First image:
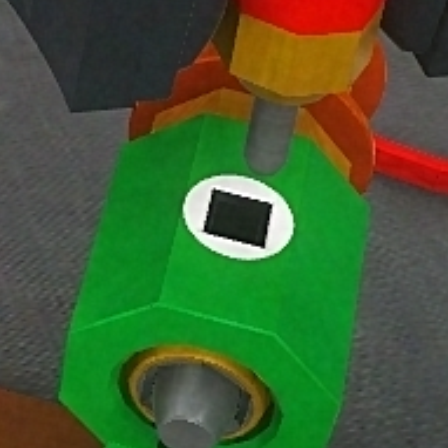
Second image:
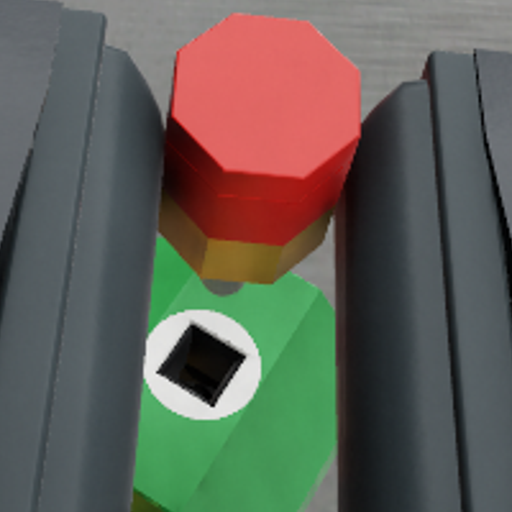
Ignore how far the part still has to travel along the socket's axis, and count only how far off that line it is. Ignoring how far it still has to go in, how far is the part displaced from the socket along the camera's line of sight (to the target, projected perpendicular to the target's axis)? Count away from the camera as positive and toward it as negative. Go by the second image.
+3 mm
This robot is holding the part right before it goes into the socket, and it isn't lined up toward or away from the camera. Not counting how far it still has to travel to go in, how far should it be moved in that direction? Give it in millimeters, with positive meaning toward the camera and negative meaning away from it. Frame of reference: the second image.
+3 mm
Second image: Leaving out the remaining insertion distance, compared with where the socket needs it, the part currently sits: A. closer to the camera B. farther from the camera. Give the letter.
B
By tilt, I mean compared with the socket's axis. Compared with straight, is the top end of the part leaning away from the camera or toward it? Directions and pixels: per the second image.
Toward
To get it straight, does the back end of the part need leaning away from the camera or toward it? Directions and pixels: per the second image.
Away from the camera
